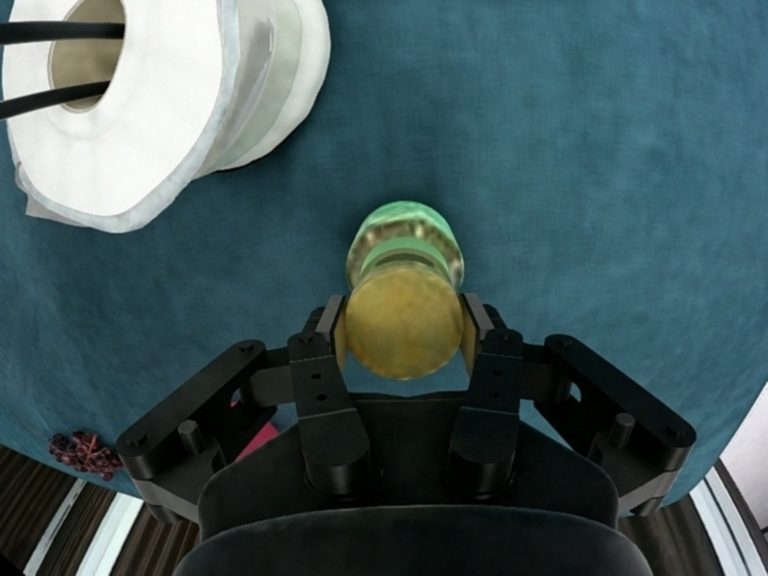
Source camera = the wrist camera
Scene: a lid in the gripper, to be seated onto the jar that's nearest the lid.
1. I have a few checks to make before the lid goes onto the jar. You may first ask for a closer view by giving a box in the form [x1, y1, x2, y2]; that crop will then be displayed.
[300, 170, 520, 390]
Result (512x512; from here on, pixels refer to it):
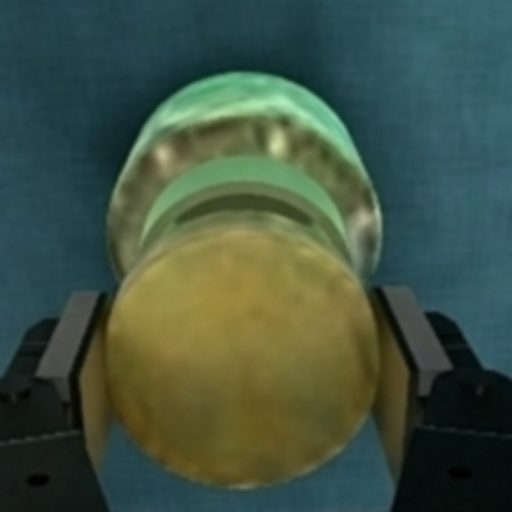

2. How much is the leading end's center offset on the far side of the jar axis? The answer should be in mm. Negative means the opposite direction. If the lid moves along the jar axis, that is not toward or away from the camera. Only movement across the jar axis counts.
3

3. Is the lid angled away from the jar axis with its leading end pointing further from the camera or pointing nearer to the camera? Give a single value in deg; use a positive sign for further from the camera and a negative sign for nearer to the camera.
10

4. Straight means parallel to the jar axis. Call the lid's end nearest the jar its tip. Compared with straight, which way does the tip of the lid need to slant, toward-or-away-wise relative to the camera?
Toward the camera
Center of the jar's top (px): (243, 282)
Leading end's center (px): (241, 336)
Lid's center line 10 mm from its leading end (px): (241, 358)
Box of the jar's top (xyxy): [135, 180, 353, 372]
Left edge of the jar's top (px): (134, 281)
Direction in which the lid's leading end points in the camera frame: [0.04, -0.31, 0.95]
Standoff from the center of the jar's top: 14 mm
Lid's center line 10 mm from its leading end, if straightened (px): (240, 367)
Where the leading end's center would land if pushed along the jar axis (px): (241, 298)
